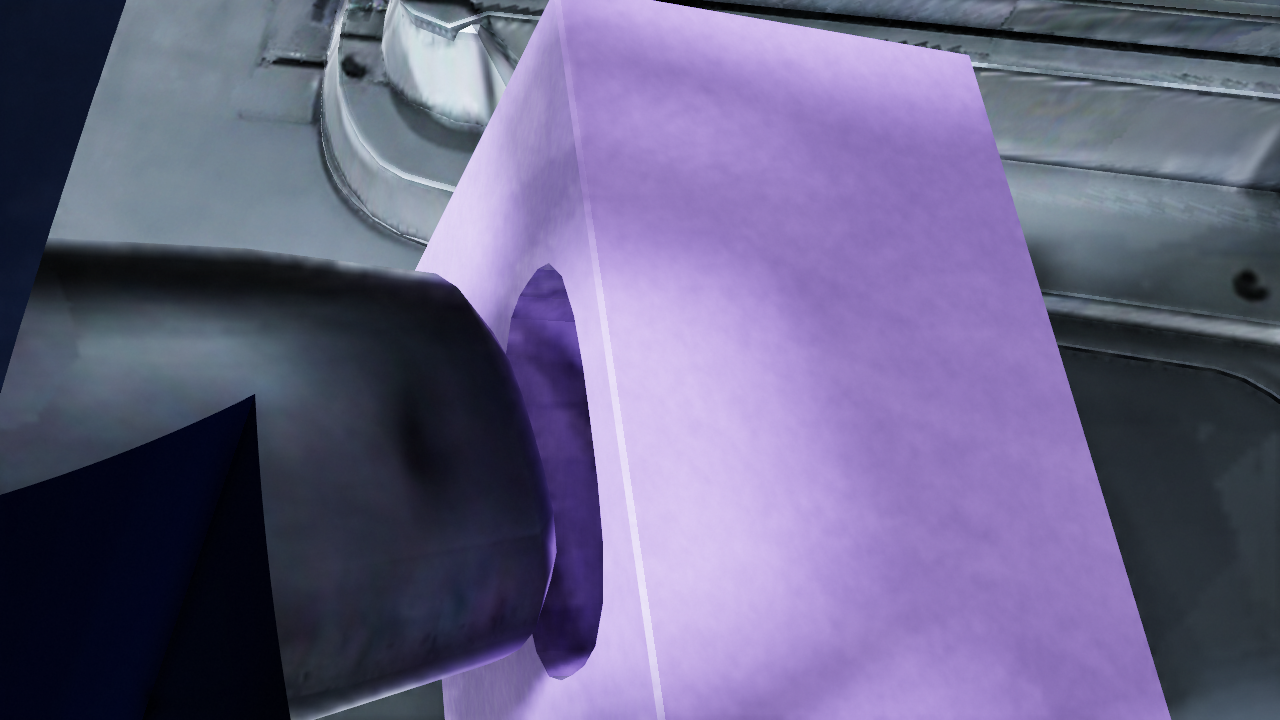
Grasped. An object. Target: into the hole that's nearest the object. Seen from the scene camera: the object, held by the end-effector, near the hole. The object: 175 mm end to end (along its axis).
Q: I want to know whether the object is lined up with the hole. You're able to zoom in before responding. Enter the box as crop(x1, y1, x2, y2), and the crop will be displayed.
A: crop(80, 50, 750, 720)
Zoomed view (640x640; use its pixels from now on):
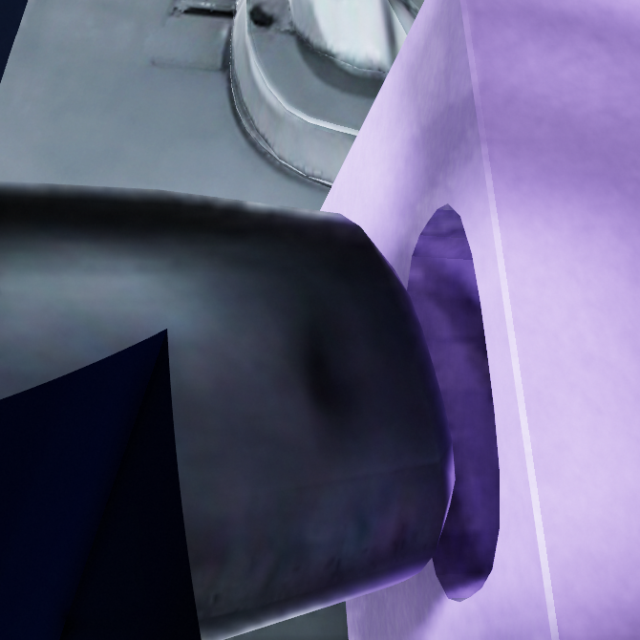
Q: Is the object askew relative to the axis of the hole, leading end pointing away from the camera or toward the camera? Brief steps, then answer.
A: If it were straight, the object would be seen about 72° from end-on
It's seen about 53° from end-on
Its tail end leans 72 - 53 = 19° toward the camera, so its leading end points away from the camera
Answer: away
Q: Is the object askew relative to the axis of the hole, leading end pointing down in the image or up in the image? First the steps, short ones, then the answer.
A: Leading end at [390, 394]
20 mm back along its center line: [233, 407]
If it were straight, that would be at [211, 392]
The difference has a component of 14.3 px down in the image
At about 9.54 px/mm, that's 14.3 / 9.54 = 1.5 mm
Its tail end leans asin(1.5 / 20) = 4° that way, so its leading end points up in the image
Answer: up
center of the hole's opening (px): [448, 396]
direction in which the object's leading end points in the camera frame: [0.72, -0.01, 0.69]
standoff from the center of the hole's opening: 6.9 mm
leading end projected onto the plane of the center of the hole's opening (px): [447, 395]
